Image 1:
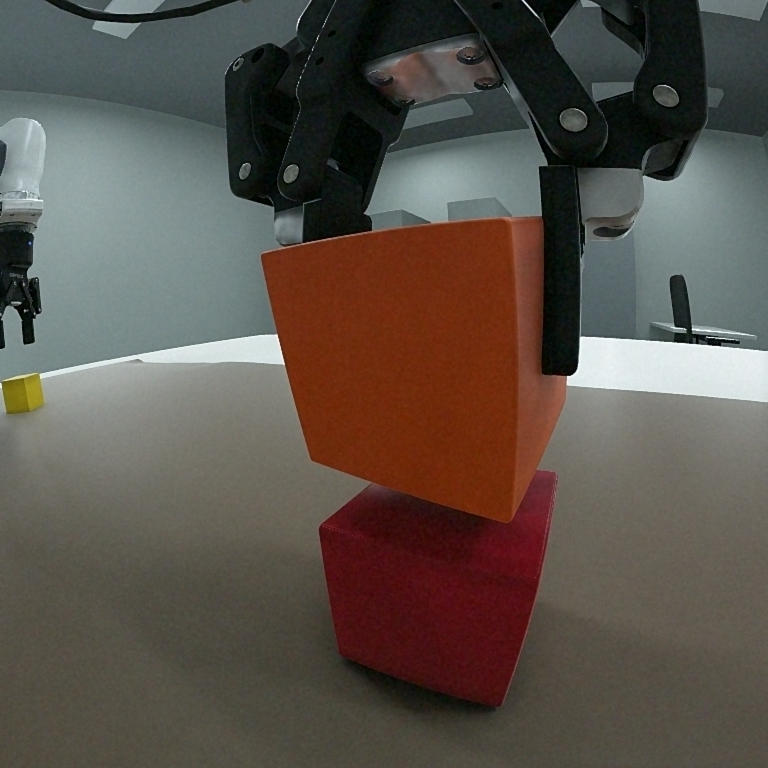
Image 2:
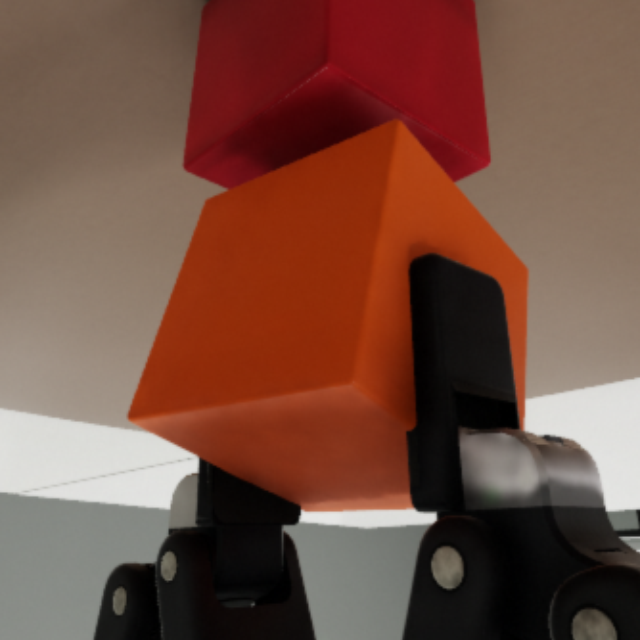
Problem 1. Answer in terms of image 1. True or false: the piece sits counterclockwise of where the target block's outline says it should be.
False.
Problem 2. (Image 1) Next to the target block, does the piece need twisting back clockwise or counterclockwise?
counterclockwise
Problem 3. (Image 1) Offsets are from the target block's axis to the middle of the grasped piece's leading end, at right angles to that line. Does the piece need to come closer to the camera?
Yes.
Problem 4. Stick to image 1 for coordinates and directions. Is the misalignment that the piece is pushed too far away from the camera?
Yes
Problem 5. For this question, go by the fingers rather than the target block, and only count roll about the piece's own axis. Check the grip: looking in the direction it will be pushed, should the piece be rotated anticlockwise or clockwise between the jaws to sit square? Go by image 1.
It should be rotated anticlockwise between the jaws.
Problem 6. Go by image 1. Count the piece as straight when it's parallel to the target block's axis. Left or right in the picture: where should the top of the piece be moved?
Right
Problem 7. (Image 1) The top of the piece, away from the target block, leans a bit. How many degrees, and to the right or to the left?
4° to the left
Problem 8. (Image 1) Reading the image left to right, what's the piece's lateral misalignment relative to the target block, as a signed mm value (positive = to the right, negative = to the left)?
-2.0 mm
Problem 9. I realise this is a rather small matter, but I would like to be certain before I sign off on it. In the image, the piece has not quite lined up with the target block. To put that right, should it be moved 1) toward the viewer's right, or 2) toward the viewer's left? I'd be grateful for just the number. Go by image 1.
1
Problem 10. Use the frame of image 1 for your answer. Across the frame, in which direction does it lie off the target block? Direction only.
left
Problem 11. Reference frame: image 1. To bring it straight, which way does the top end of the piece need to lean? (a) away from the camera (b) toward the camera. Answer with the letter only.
a
